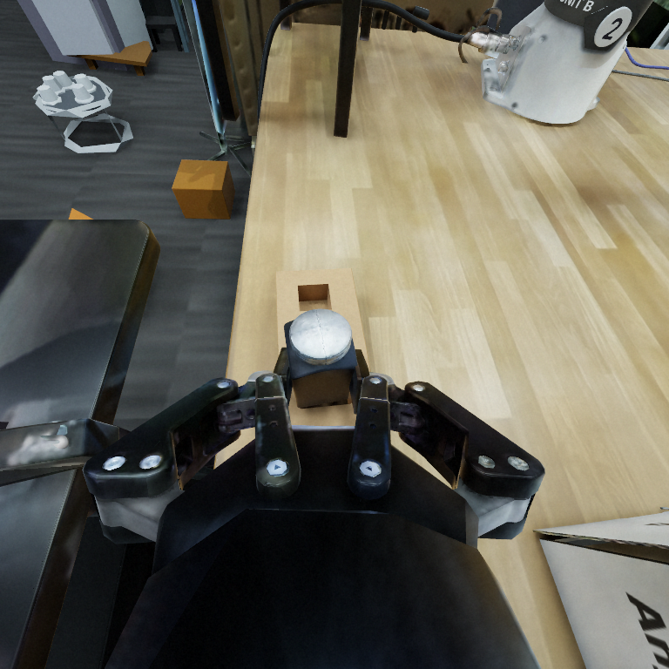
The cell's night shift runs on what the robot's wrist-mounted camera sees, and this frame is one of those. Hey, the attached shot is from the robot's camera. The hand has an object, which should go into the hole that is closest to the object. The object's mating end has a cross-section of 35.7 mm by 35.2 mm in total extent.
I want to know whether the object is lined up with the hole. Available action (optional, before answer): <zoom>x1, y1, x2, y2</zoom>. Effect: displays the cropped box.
<zoom>260, 310, 410, 460</zoom>
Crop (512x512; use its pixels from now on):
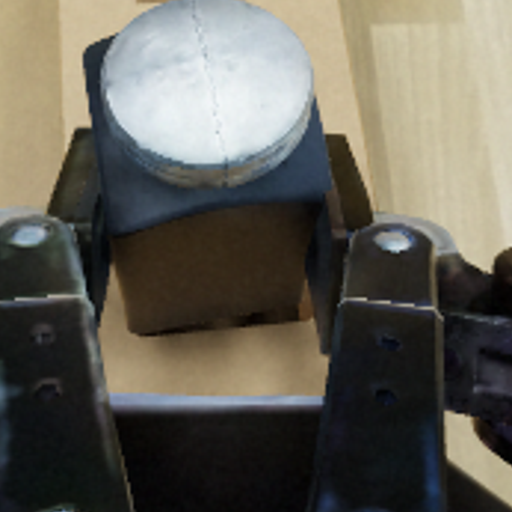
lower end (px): [201, 237]
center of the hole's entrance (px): [216, 241]
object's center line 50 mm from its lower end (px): [209, 124]
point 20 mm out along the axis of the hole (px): [219, 204]
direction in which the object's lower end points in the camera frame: [-0.07, 0.49, 0.87]
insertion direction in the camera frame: [-0.07, 0.48, 0.87]
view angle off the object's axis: 20.9°
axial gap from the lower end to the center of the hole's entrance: 1.1 mm
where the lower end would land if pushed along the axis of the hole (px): [201, 239]
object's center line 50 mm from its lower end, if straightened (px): [207, 127]
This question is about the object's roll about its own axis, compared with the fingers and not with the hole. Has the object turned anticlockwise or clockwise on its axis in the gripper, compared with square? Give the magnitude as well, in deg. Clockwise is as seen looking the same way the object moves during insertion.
anticlockwise, 11.9°
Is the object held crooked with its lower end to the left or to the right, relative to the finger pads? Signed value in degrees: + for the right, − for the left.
-0.3
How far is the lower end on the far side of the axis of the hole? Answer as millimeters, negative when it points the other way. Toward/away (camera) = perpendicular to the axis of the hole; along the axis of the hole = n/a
+0.3
